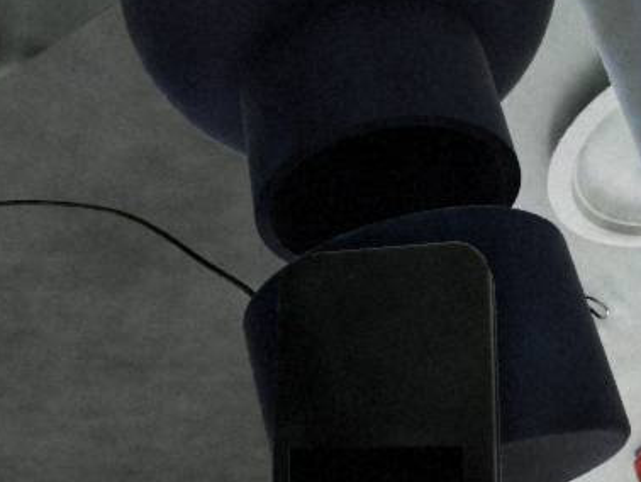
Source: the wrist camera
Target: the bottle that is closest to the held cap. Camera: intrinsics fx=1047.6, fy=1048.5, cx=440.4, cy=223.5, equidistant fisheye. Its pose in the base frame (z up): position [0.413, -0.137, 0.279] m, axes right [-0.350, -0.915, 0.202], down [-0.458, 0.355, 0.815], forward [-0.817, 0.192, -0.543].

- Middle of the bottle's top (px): [389, 204]
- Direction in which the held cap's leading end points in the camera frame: [-0.27, -0.87, 0.42]
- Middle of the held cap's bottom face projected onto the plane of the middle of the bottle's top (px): [386, 203]
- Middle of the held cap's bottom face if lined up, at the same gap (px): [408, 288]
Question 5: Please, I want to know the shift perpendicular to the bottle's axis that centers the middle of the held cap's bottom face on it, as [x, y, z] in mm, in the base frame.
[-0.5, -0.3, 0.0]
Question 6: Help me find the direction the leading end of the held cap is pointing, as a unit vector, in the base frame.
[0.14, 0.02, -0.99]
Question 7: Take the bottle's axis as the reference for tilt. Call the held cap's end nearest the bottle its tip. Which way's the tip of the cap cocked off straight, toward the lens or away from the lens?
Toward
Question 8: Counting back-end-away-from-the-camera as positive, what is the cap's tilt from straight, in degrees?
8 degrees
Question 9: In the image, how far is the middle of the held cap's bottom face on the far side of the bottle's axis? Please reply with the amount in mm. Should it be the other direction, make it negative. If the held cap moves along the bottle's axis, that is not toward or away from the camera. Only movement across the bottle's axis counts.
-0.4
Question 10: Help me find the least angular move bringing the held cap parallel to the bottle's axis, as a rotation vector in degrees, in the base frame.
[-1, 8, 0]
